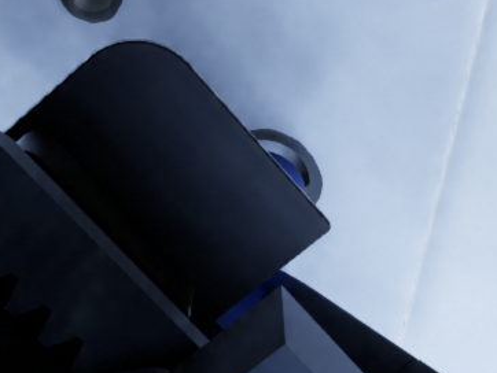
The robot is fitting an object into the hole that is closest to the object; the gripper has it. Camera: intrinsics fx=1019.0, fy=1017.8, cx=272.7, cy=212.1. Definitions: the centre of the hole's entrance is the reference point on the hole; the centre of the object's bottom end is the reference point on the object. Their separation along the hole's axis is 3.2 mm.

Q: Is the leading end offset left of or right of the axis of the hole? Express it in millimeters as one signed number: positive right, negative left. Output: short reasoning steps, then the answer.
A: Leading end at (265, 185), hole at (266, 178)
Gap along the axis ≈ 3.2 mm
Pushed straight in, it lands at (269, 177)
Its miss has a component of 1.3 px right
Scale that way ≈ 5.08 px/mm
Offset = 1.3 / 5.08 = 0.3 mm
Answer: 0.3
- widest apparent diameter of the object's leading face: 82 px
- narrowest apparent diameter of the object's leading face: 67 px
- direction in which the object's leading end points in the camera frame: [0.25, -0.53, 0.81]
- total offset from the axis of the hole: 0.6 mm
